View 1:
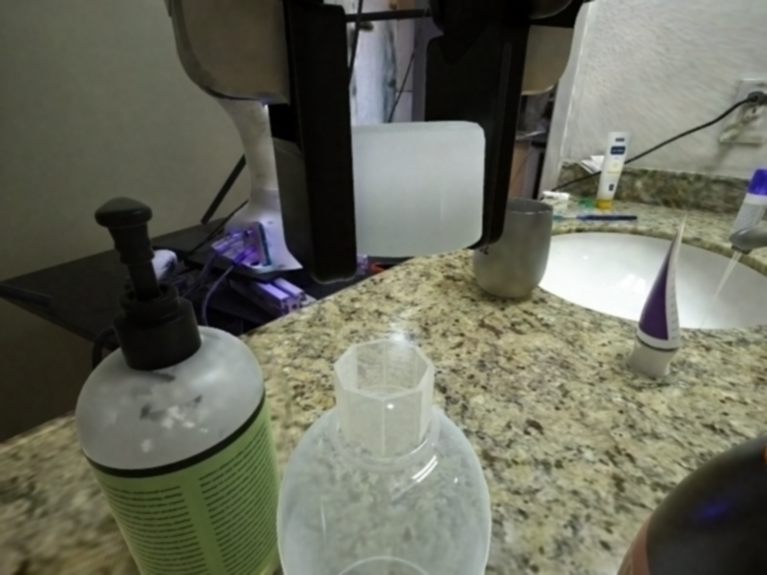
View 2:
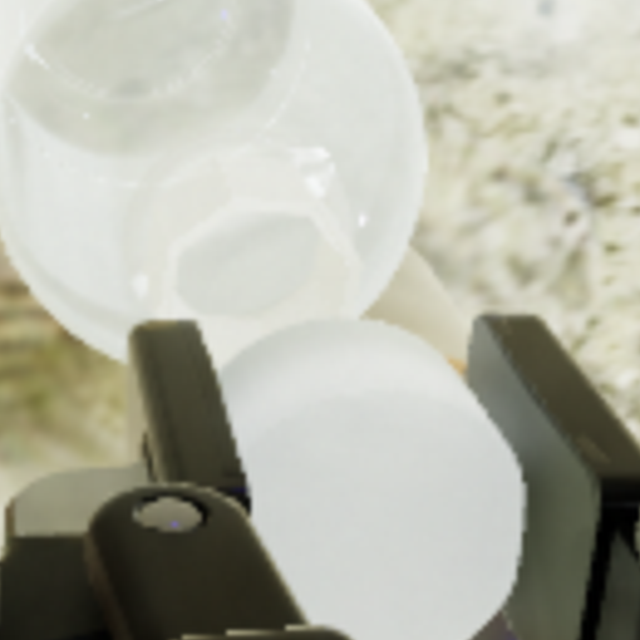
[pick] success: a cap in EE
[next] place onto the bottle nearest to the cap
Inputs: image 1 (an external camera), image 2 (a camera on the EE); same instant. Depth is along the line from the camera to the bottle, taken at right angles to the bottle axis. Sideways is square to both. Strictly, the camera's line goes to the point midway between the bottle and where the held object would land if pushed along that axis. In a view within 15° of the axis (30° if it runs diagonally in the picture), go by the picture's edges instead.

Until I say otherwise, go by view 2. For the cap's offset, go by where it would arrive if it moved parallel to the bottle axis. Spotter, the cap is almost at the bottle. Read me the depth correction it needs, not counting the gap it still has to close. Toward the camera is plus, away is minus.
+4.5 mm

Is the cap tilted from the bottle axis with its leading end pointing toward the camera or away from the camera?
Away
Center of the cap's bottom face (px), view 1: [402, 235]
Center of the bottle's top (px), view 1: [384, 365]
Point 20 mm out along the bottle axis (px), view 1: [384, 288]
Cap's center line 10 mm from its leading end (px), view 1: [401, 180]
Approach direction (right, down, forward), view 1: [0.00, 0.90, 0.43]
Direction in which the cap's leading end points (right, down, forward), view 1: [0.04, 0.93, 0.37]
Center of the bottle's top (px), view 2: [259, 293]
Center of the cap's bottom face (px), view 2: [329, 458]
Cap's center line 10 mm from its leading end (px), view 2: [350, 500]
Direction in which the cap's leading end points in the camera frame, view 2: [0.00, -0.34, 0.94]
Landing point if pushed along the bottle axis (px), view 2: [273, 326]
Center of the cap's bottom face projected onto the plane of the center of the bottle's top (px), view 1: [399, 373]
